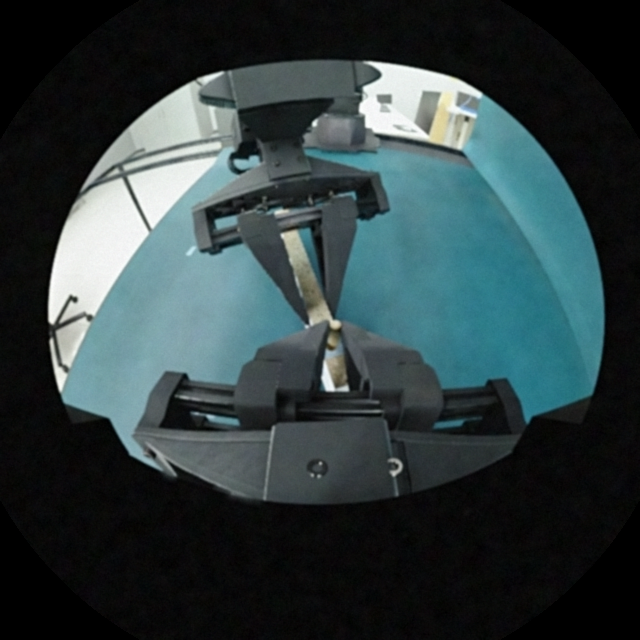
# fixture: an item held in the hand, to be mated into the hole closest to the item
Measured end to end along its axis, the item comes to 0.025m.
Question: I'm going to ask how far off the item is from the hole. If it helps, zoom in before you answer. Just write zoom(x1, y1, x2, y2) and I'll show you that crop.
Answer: zoom(270, 280, 370, 380)
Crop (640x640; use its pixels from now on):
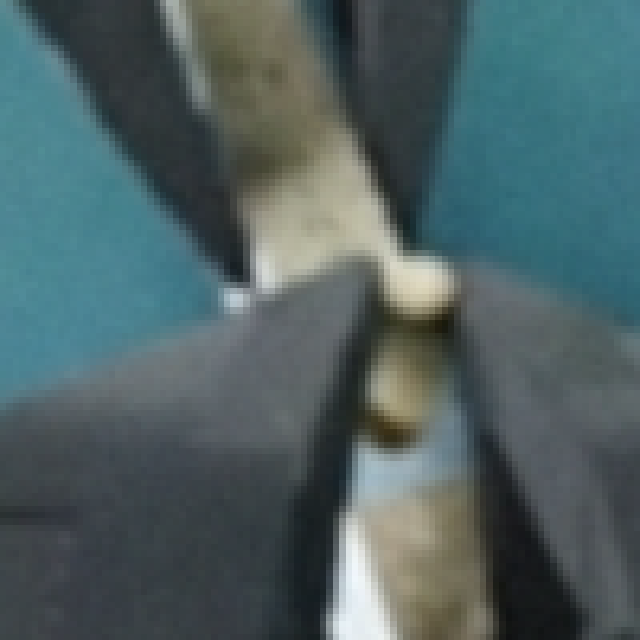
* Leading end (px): [409, 398]
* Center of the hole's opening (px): [392, 426]
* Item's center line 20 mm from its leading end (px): [418, 310]
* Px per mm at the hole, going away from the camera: 7.6
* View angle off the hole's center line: 27°
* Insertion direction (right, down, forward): [0.01, 0.54, 0.84]
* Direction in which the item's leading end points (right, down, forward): [0.00, 0.53, 0.85]
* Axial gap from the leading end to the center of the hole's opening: 5.7 mm
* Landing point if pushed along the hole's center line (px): [407, 421]
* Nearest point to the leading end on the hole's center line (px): [393, 403]
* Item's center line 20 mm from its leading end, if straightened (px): [417, 308]
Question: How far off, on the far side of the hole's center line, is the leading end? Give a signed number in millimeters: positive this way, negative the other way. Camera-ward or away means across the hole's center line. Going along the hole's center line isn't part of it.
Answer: 0.7
